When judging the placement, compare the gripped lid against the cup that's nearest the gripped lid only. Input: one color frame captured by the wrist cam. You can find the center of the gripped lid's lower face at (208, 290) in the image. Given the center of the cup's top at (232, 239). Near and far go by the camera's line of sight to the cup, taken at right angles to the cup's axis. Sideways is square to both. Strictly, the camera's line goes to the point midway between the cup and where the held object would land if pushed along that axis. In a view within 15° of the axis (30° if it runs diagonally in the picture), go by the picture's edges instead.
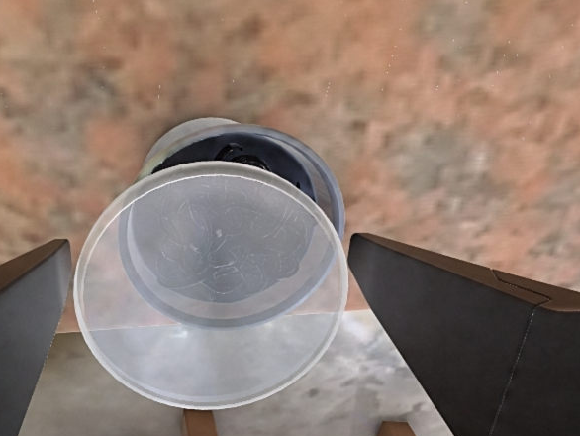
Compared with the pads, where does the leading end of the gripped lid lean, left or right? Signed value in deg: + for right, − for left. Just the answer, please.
0
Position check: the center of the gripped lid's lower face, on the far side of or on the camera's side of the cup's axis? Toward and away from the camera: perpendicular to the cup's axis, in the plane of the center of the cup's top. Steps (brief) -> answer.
Leading end at (208, 290), cup at (232, 239)
Gap along the axis ≈ 16.5 mm
Pushed straight on, it lands at (201, 263)
Its miss has a component of 12.5 px away from the camera
Scale that way ≈ 2.52 px/mm
Offset = 12.5 / 2.52 = 5.0 mm
Answer: Far side
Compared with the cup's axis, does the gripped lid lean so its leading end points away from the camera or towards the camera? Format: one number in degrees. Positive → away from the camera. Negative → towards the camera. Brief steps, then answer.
Leading end at (208, 290)
10 mm back along its center line: (213, 308)
If it were straight, that would be at (214, 310)
The difference has a component of 2.1 px towards the camera
At about 2.89 px/mm, that's 2.1 / 2.89 = 0.7 mm
Its tail end leans asin(0.7 / 10) = 4° that way, so its leading end points away from the camera
Answer: +4
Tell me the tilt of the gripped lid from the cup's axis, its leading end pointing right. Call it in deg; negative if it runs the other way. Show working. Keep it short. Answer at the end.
Leading end at (208, 290)
10 mm back along its center line: (213, 308)
If it were straight, that would be at (214, 310)
The difference has a component of 0.1 px left
At about 3.48 px/mm, that's 0.1 / 3.48 = 0.0 mm
Its tail end leans asin(0.0 / 10) = 0° that way
Answer: 0
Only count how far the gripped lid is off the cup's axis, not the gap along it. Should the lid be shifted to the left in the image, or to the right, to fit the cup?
It should be shifted to the right.
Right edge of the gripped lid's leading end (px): (337, 248)
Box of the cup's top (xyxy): [118, 124, 346, 332]
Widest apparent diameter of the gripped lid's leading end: 265 px
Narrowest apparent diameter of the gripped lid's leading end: 234 px
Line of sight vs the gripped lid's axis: 31°
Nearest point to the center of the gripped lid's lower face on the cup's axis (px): (243, 264)
